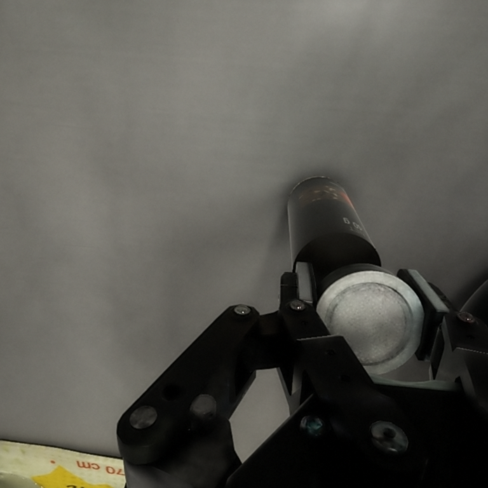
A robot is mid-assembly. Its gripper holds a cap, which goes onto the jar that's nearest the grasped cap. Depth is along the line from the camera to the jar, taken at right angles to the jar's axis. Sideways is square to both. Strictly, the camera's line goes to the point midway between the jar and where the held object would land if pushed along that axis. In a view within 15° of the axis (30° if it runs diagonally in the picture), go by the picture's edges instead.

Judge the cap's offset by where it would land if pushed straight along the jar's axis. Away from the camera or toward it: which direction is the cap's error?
Away from the camera.
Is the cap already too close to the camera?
No
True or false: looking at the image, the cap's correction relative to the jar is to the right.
False
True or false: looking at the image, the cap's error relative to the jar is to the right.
True
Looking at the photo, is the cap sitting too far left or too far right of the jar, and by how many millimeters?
Too far right, 4 mm
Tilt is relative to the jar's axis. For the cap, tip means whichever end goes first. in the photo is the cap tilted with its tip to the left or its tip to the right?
left
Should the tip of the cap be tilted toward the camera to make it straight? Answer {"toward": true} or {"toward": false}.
{"toward": true}
